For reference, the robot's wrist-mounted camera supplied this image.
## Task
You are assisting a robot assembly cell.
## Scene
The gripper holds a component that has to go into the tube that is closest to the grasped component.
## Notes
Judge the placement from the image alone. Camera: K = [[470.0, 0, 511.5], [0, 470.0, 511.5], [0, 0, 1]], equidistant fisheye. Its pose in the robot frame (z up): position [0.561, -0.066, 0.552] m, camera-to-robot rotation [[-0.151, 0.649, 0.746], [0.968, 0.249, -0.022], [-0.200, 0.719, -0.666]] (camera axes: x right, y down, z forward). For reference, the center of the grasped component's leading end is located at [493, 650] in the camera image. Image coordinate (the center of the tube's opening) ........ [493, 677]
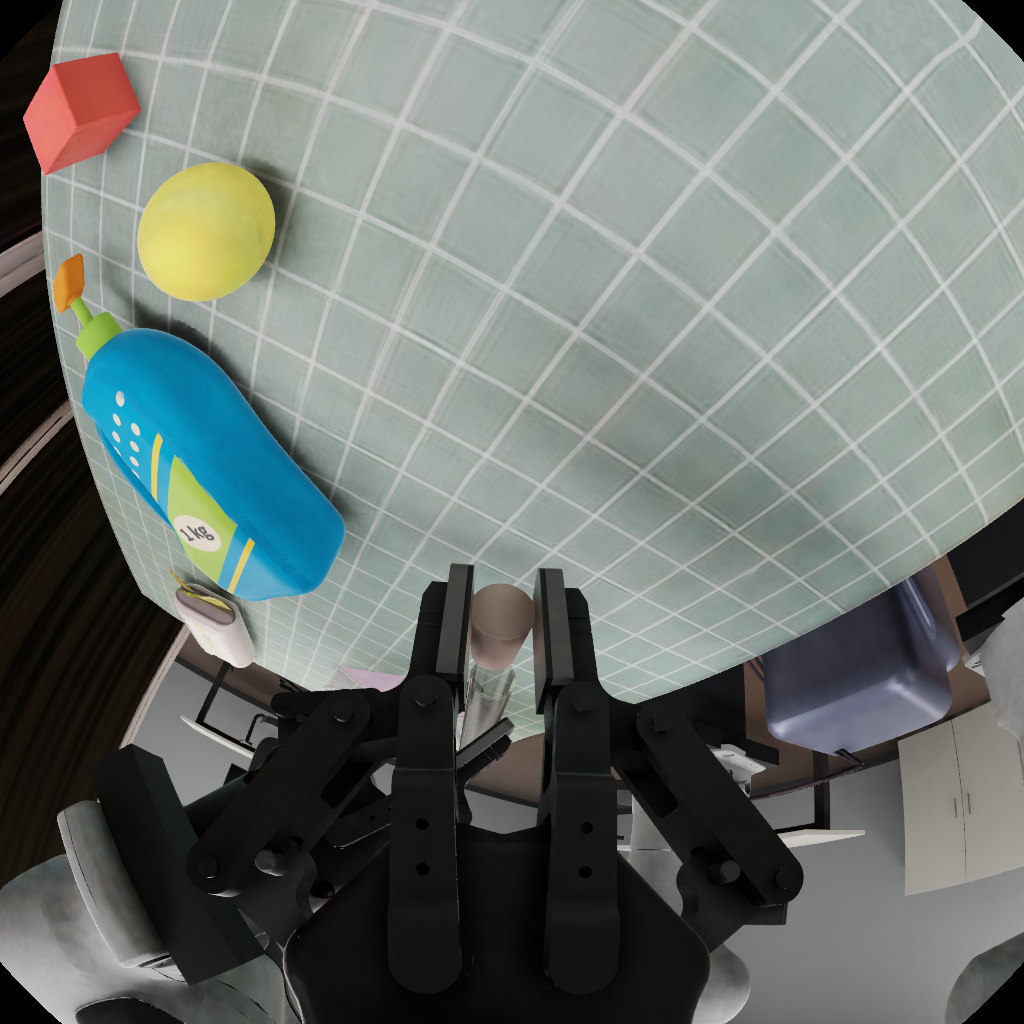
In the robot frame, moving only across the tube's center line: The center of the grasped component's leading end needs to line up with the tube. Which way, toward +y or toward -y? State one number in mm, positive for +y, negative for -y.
2.5
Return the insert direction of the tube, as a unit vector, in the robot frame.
[1.00, 0.02, -0.01]
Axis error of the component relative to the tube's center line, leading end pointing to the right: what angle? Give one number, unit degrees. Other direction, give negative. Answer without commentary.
0.0
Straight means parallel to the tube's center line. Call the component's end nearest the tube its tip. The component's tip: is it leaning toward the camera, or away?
toward
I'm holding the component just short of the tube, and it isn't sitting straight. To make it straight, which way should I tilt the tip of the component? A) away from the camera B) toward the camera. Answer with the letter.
A
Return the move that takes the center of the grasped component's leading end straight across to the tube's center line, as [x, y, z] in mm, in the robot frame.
[-0.1, 2.5, -4.4]
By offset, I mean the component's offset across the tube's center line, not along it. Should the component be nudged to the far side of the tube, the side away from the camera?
Yes
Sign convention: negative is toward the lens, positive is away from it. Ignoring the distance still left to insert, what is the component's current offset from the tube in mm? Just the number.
-4.5
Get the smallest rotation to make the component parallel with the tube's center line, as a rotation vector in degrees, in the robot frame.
[0, 2, 0]
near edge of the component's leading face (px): [487, 670]
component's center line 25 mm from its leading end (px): [502, 614]
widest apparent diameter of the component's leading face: 46 px
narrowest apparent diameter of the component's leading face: 40 px
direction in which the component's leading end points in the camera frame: [-0.14, 0.68, 0.72]
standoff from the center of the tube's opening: 35.8 mm
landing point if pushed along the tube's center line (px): [484, 685]
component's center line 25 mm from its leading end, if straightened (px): [501, 617]
